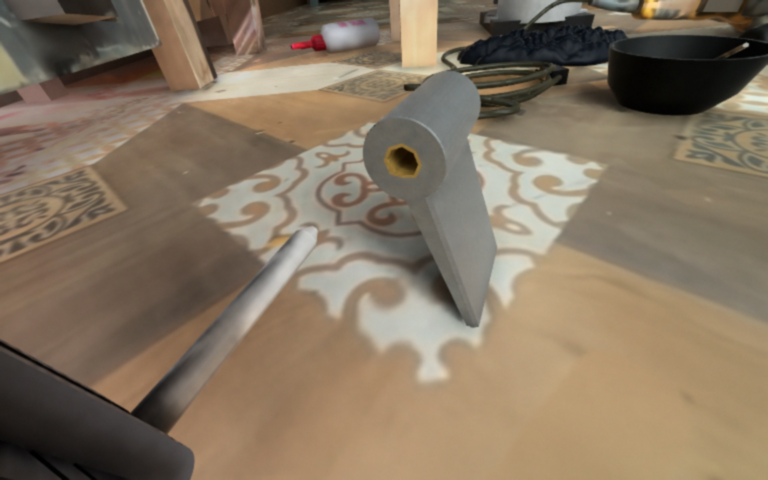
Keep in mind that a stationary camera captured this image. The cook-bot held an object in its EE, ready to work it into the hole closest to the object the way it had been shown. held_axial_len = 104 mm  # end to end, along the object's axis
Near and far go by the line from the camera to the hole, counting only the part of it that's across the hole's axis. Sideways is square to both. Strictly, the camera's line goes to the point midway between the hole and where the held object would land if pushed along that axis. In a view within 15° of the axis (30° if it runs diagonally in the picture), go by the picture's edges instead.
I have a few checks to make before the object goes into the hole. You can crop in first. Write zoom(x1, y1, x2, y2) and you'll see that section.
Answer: zoom(180, 50, 490, 360)
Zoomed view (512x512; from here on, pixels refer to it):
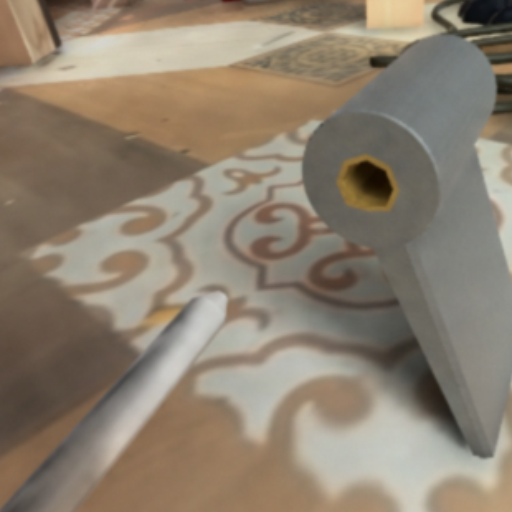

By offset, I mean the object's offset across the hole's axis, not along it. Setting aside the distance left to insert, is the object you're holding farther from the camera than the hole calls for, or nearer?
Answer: Farther

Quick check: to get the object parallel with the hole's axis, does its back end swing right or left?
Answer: Left

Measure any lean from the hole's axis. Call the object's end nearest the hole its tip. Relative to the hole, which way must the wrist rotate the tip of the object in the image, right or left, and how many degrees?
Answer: Right, 2 degrees

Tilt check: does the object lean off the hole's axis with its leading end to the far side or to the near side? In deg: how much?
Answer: Near side, 2°

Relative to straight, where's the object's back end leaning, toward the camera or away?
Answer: It's leaning away from the camera.

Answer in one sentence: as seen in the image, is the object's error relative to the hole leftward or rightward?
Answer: Its error is leftward.

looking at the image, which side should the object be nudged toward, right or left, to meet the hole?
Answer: right
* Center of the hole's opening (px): (367, 186)
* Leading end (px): (221, 296)
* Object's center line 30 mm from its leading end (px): (48, 500)
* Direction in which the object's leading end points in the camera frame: [0.39, -0.65, 0.65]
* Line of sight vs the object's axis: 55°
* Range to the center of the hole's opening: 8.4 cm
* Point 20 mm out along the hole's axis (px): (313, 253)
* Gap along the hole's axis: 29 mm
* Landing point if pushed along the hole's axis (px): (314, 196)
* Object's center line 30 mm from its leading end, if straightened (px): (39, 491)
